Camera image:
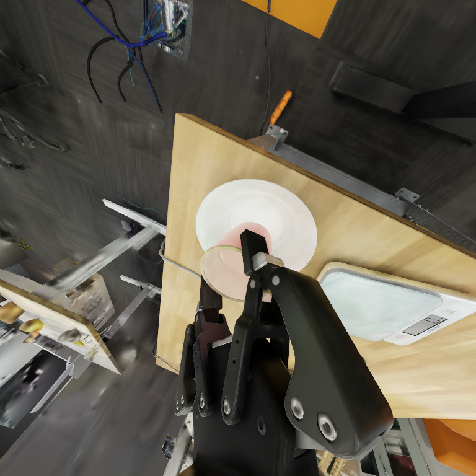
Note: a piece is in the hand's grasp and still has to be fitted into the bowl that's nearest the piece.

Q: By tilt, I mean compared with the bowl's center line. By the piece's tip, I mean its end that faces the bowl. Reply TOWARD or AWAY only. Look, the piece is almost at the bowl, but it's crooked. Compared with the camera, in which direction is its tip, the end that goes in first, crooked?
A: AWAY

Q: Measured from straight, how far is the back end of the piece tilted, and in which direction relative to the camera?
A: 3°, toward the camera

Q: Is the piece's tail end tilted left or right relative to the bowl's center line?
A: Left

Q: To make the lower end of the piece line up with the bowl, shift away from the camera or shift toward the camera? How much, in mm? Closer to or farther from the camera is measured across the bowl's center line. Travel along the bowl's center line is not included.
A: Away, 11.3 mm

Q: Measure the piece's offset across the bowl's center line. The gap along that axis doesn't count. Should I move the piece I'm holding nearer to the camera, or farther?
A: I should move it farther.

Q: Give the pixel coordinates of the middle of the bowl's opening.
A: [250, 241]

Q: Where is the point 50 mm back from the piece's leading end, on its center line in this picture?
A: [238, 265]

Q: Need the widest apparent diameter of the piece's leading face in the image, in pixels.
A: 40 px

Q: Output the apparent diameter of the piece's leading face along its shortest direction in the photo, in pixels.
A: 33 px

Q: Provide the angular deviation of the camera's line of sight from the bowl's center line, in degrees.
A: 38°

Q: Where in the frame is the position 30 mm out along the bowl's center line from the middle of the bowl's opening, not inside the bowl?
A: [245, 255]

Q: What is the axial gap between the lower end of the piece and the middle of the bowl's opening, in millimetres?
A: 10.8 mm

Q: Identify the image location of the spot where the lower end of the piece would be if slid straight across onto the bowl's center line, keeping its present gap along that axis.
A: [248, 246]

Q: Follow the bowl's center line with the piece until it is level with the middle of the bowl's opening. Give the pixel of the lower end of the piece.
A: [253, 234]
